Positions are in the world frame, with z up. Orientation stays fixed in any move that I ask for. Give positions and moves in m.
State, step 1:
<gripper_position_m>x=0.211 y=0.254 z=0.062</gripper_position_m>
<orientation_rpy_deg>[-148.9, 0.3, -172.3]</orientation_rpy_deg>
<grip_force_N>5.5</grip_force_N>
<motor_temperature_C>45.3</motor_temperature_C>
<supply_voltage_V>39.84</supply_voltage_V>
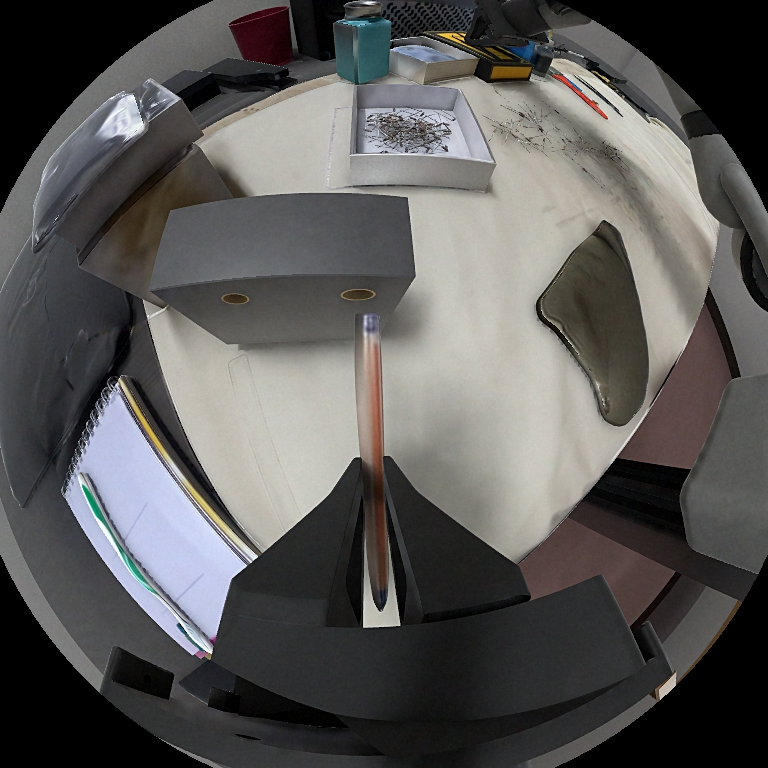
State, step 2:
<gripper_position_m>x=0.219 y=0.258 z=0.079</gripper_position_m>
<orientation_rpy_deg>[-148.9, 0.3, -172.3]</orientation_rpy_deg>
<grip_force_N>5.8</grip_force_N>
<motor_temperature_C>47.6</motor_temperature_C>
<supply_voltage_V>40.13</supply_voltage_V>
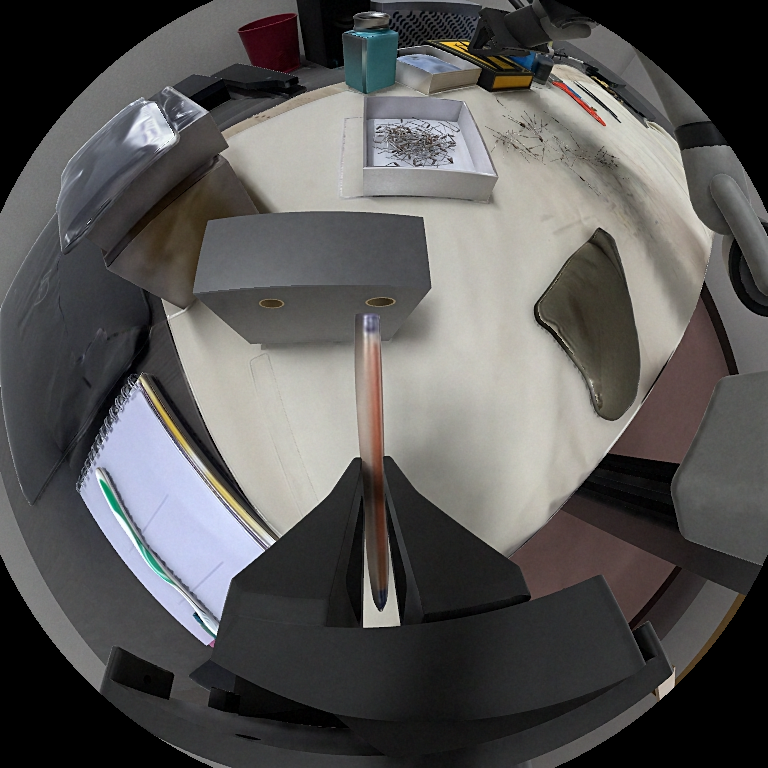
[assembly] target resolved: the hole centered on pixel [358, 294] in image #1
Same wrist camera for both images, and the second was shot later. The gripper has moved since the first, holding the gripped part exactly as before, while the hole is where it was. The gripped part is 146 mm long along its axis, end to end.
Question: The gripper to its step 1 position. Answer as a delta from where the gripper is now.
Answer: x=-0.008 y=-0.004 z=-0.017
